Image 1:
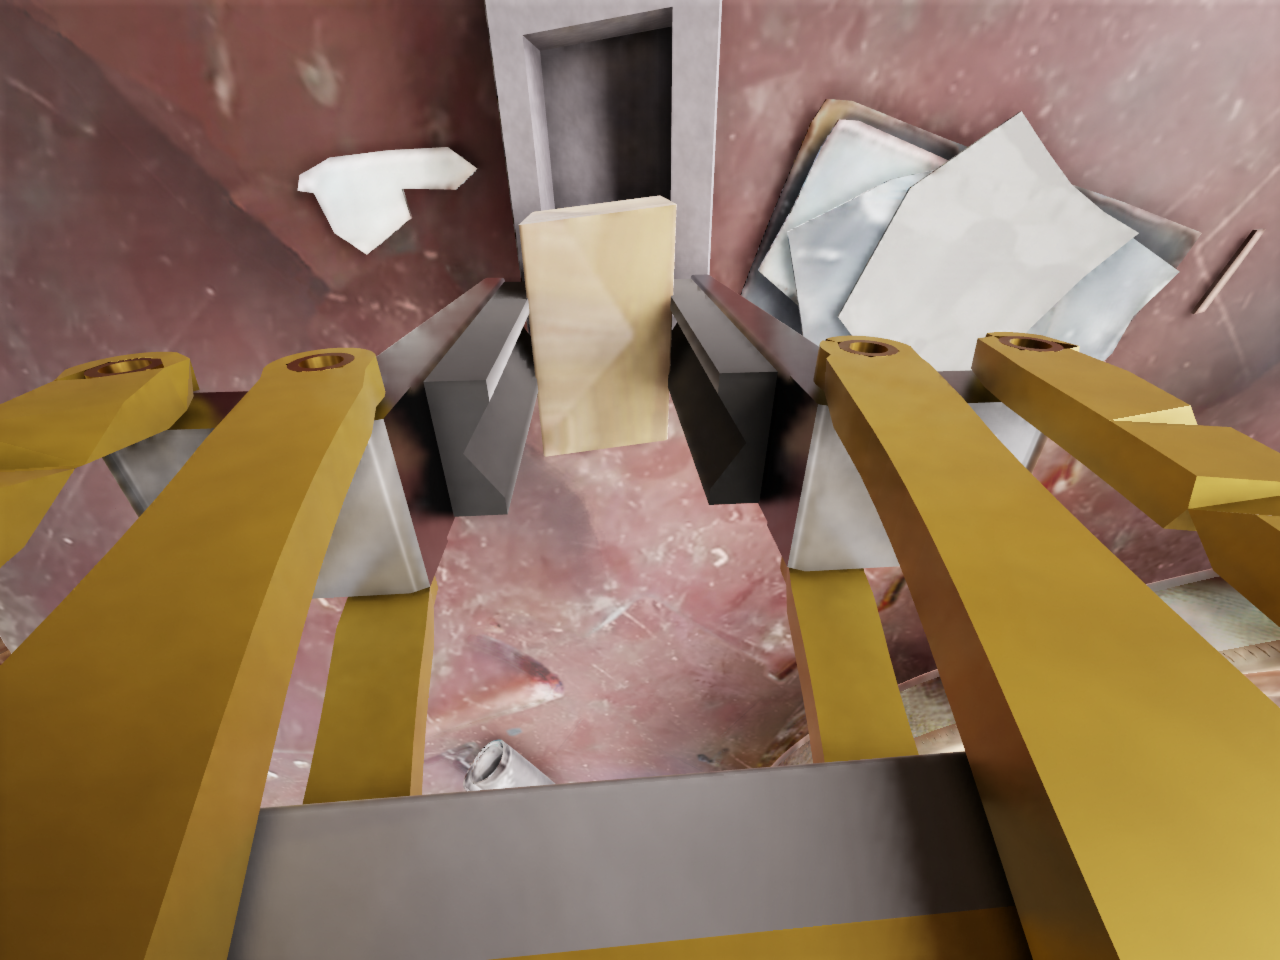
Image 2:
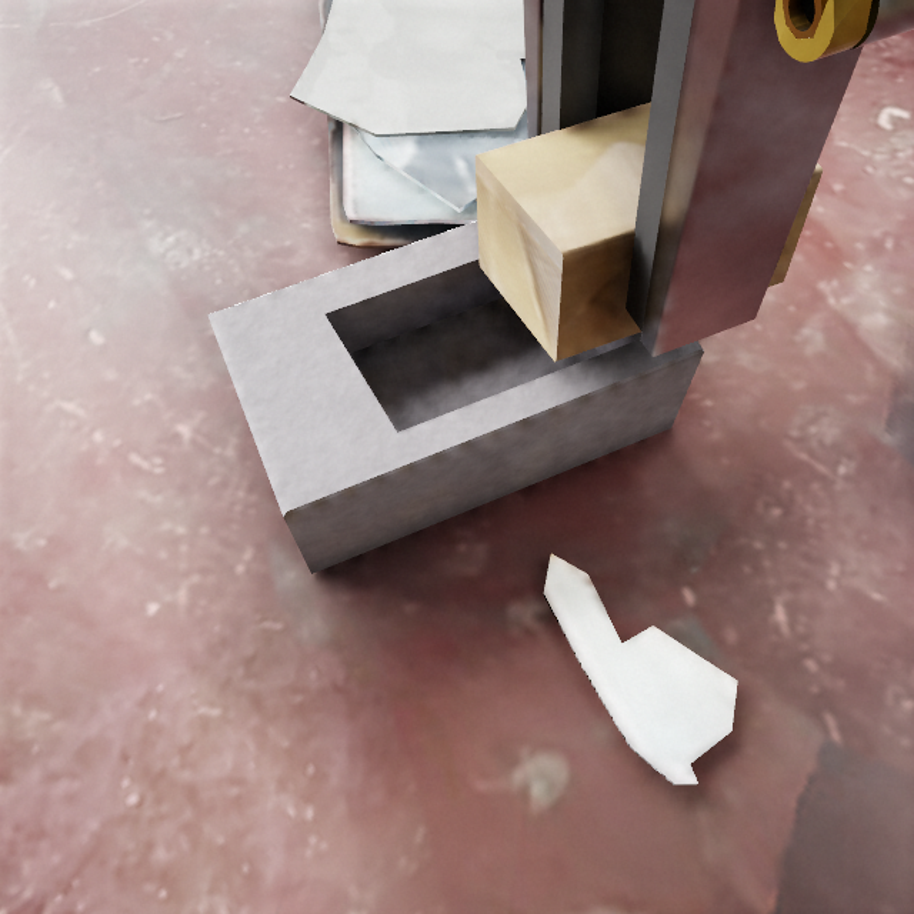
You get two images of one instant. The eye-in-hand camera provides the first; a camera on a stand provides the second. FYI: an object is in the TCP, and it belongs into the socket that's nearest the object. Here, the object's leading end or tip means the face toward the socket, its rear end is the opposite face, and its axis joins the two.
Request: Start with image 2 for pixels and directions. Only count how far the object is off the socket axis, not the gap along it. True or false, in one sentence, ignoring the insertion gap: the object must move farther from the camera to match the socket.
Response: False, it must not move farther from the camera.
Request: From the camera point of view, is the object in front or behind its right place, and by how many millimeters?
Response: Behind, 15.5 mm
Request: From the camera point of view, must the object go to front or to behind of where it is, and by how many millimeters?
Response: To front, 15.5 mm
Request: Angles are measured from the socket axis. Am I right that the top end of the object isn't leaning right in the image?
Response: Yes
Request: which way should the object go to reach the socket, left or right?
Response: left
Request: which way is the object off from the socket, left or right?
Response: right
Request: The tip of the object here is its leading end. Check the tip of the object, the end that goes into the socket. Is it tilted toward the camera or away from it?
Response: Toward the camera
